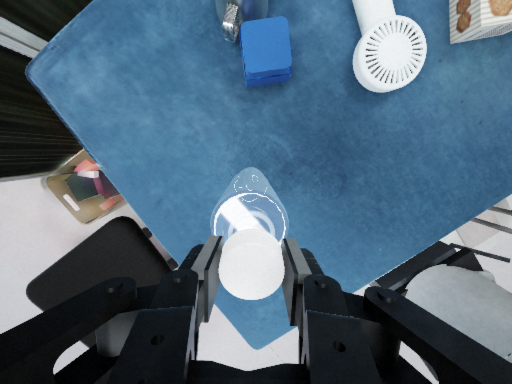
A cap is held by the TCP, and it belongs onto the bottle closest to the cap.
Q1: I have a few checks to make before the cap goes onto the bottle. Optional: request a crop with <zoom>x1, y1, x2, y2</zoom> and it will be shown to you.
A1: <zoom>190, 180, 320, 310</zoom>
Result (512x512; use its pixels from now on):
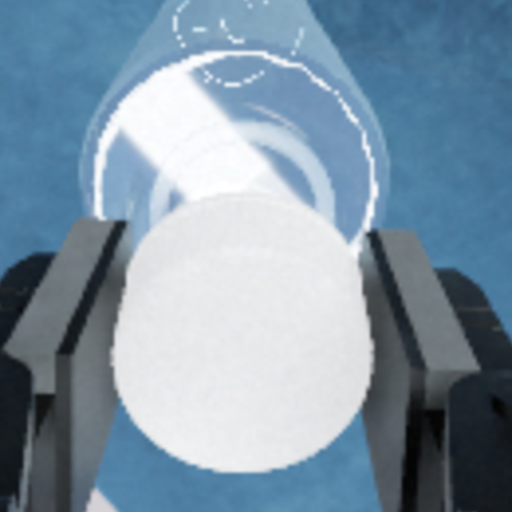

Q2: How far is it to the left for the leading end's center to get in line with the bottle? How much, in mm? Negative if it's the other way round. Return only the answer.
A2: 0.3

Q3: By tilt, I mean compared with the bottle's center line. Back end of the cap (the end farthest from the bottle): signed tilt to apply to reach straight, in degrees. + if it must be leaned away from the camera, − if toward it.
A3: -5°
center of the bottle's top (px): (242,215)
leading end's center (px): (243,299)
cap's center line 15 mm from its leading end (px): (242,369)
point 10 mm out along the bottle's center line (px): (242,239)
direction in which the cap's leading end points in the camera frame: [-0.01, -0.27, 0.96]
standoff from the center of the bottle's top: 30.6 mm
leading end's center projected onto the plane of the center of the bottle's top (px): (244,215)
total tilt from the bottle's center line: 5°
